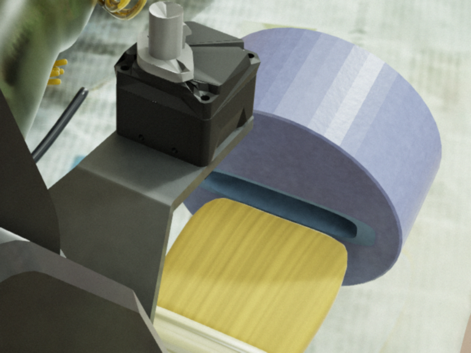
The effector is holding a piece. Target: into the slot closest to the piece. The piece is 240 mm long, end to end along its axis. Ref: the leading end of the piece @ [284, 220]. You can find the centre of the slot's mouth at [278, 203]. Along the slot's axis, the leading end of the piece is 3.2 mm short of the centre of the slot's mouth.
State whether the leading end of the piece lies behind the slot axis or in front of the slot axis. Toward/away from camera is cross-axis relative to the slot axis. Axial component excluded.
behind
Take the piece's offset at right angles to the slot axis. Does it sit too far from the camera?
Yes.
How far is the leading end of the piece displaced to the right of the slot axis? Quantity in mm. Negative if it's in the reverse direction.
4.8
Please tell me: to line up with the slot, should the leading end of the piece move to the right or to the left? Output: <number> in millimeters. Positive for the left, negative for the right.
4.8
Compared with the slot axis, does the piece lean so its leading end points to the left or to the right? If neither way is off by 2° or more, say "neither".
right
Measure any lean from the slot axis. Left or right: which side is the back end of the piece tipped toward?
Left
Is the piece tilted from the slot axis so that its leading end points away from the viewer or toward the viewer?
away
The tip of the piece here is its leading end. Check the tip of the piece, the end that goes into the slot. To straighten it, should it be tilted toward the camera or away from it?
Toward the camera
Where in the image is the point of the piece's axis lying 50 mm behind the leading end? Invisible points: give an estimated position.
[222, 317]
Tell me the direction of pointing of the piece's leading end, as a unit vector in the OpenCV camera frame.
[0.44, -0.62, 0.65]
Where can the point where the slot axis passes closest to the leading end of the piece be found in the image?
[275, 210]
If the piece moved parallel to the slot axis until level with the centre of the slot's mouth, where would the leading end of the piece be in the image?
[288, 213]
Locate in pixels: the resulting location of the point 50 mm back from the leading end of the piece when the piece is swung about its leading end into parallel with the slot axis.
[224, 329]
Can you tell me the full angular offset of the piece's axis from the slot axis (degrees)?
7°
